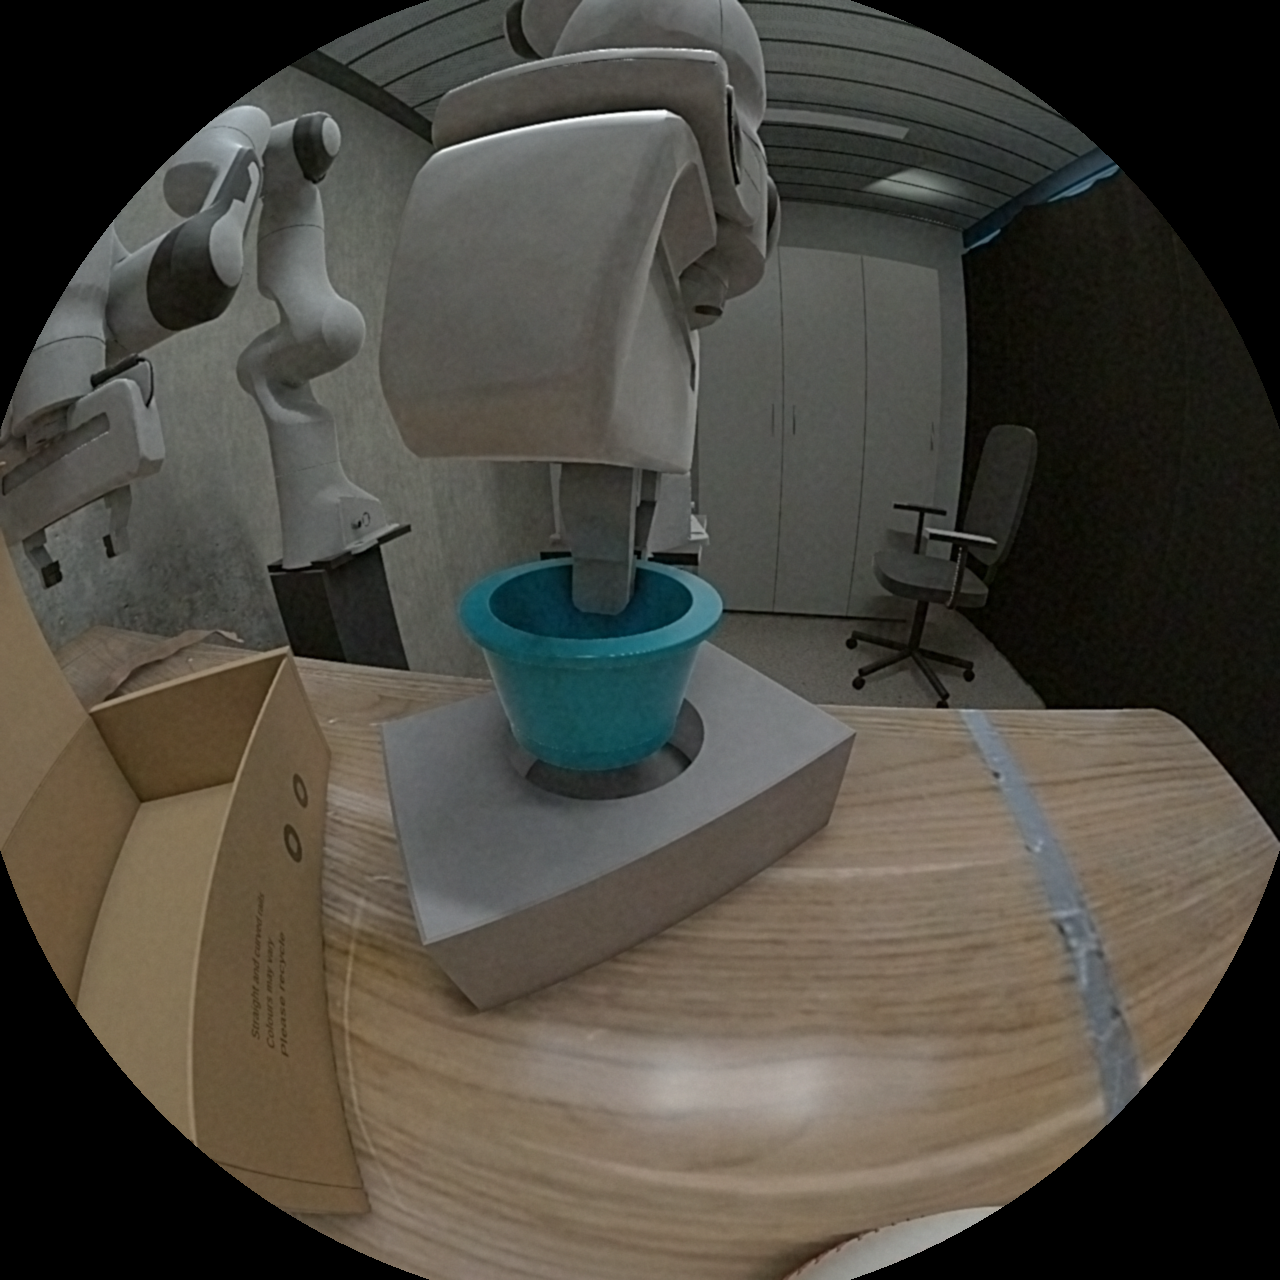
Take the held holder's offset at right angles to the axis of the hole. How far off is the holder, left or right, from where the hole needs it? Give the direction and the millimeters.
3.3 mm left
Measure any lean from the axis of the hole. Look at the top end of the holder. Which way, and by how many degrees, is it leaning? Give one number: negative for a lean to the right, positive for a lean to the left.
-4°
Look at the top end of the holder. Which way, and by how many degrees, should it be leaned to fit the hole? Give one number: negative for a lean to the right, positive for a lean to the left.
+4°
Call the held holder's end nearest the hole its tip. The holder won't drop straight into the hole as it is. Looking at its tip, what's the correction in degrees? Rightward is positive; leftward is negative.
+4°
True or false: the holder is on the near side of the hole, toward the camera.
False
